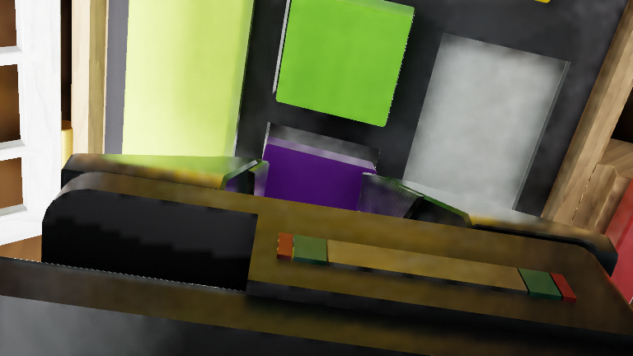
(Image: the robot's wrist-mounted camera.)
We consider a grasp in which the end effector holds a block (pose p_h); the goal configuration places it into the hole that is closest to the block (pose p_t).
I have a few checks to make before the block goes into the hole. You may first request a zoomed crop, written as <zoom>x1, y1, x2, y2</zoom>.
<zoom>180, 50, 390, 260</zoom>
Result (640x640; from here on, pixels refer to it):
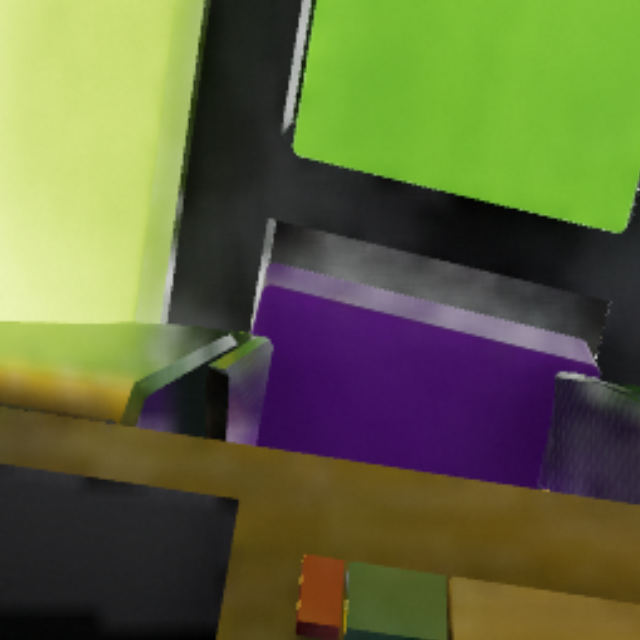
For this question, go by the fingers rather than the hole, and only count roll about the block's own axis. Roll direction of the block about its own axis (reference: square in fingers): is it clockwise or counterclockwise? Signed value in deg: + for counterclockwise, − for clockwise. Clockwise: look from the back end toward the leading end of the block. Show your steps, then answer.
Across its leading end, its midline runs from [229, 415] to [545, 492]
Square in the fingers, that would run from [226, 429] to [548, 479]
So it's rolled about 5° clockwise
Answer: -5
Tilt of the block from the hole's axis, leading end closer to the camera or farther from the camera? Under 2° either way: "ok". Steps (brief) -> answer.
If it were straight, the block would be seen about 32° from end-on
It's seen about 15° from end-on
Its back end leans 32 - 15 = 17° closer to the camera, so its leading end points farther from the camera
Answer: Farther
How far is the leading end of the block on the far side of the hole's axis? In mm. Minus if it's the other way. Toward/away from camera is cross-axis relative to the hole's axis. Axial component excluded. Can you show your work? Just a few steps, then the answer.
Leading end at [388, 454], hole at [407, 409]
Gap along the axis ≈ 8.8 mm
Pushed straight in, it lands at [407, 404]
Its miss has a component of 3.9 px closer to the camera
Scale that way ≈ 9.87 px/mm
Offset = 3.9 / 9.87 = 0.4 mm
Answer: -0.4
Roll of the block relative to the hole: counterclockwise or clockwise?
Clockwise
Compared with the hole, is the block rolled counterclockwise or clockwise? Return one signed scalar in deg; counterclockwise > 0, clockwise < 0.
-3
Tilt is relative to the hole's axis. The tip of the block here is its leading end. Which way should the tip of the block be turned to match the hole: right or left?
Right
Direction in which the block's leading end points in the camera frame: [-0.03, -0.23, 0.97]
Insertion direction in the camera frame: [0.18, -0.47, 0.87]
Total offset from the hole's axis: 0.4 mm
